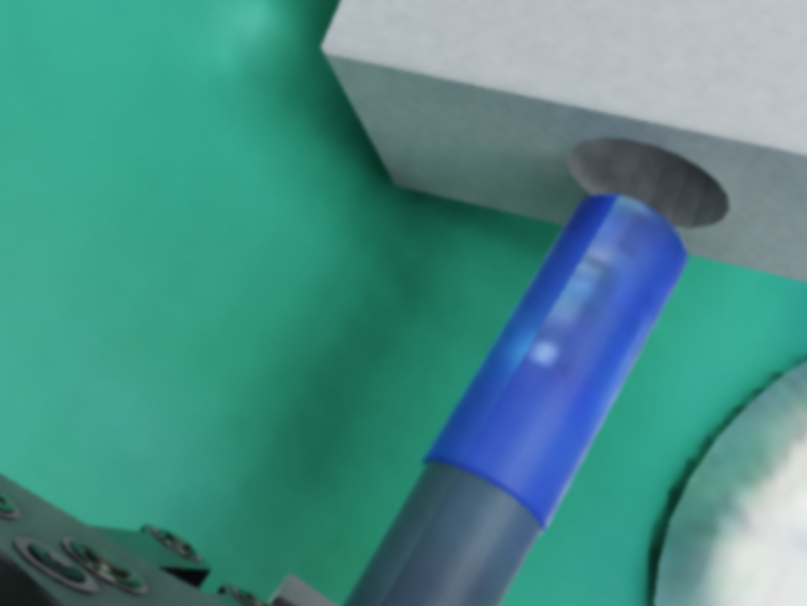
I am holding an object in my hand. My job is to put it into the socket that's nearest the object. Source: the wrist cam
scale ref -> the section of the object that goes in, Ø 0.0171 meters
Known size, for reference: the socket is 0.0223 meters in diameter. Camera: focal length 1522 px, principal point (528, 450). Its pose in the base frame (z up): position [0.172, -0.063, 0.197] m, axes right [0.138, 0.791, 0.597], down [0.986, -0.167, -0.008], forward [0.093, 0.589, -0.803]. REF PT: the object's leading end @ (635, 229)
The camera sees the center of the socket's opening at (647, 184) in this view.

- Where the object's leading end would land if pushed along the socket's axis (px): (650, 185)
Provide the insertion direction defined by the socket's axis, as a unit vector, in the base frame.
[-0.83, 0.56, 0.00]
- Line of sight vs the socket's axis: 64.6°
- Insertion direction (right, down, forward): [0.33, -0.91, 0.25]
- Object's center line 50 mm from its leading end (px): (451, 551)
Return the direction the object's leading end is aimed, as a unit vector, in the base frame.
[-0.72, 0.69, 0.03]
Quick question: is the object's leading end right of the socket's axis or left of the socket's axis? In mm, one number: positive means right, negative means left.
0.4
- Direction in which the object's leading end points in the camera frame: [0.47, -0.83, 0.32]
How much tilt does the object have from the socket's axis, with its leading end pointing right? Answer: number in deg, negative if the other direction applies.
9.1
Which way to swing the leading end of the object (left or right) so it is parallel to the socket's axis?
Left
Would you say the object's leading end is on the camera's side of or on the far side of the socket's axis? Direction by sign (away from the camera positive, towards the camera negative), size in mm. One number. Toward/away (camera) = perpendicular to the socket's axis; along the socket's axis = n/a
0.0
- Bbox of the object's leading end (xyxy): [579, 187, 691, 268]
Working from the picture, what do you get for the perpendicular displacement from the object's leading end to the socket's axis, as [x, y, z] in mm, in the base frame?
[-0.2, -0.3, -0.2]
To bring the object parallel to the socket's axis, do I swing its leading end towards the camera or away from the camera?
Towards
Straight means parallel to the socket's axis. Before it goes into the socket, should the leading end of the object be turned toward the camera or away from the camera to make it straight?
toward
